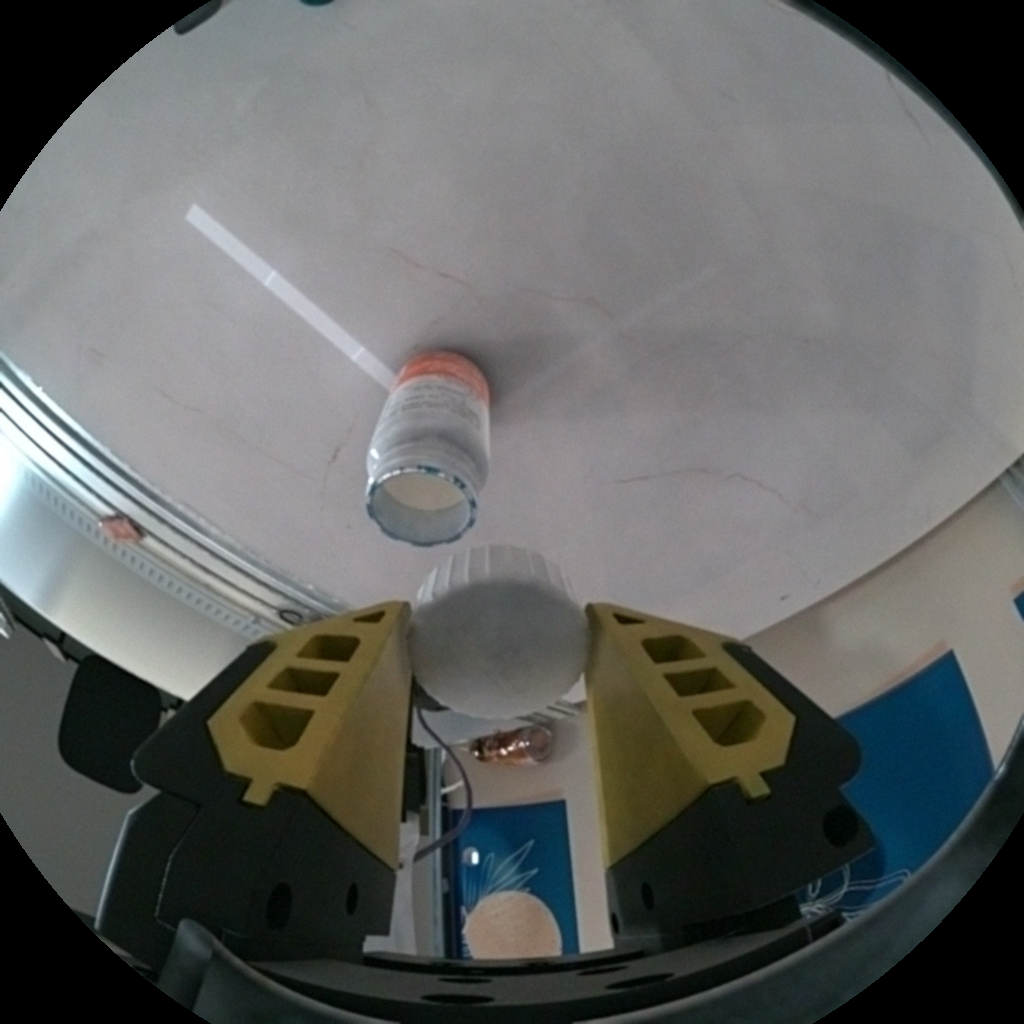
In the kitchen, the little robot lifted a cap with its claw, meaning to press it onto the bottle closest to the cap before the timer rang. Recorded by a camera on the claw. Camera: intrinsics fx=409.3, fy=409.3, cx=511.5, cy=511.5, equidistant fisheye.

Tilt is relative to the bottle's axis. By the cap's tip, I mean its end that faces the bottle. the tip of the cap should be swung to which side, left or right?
left
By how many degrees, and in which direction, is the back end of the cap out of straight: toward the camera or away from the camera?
27.0°, toward the camera
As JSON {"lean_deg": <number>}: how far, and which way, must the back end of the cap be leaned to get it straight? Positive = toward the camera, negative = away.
{"lean_deg": -27.0}
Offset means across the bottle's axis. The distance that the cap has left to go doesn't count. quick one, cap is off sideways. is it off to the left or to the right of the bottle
to the right
